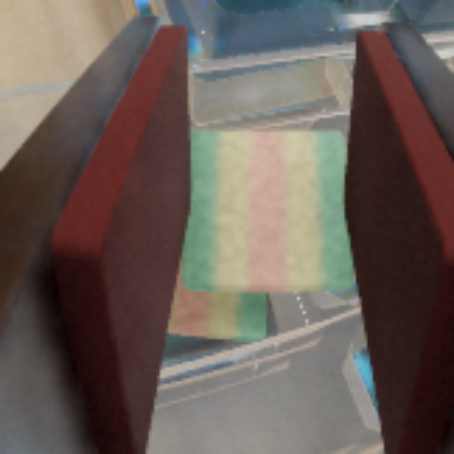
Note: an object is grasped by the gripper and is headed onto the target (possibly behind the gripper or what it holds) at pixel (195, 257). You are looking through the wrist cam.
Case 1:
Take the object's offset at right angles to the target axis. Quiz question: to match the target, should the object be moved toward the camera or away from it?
Toward it

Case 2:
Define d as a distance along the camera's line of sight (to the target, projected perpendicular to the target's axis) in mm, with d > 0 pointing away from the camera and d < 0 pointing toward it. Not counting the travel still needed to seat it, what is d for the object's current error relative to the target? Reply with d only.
5

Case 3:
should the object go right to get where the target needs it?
no

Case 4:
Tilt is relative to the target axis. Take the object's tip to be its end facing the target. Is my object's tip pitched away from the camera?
Yes.

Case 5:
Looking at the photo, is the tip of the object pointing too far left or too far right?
It's pointing too far right.

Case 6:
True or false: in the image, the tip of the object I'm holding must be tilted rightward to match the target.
False

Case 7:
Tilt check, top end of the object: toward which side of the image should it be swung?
Right

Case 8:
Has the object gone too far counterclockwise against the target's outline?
Yes
